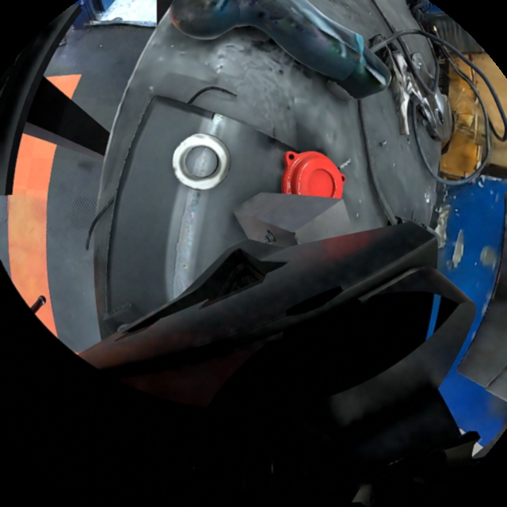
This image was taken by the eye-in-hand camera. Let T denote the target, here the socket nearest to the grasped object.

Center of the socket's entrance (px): [271, 235]
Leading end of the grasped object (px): [272, 236]
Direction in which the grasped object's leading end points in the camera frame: [0.83, -0.54, 0.13]
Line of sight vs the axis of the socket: 75.4°
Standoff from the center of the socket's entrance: 1.7 mm
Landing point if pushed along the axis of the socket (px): [275, 234]
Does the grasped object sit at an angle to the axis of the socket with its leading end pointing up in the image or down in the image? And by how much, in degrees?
0.5° down
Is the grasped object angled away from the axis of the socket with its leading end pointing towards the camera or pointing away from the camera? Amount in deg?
Can't tell exactly from this view: somewhere between 10.0° towards and 19.0° away. I'd look again from closer, or from another side.
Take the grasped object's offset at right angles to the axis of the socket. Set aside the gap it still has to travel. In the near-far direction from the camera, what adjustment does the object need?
Move it farther from the camera.
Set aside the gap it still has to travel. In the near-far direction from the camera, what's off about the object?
It's too near the camera.
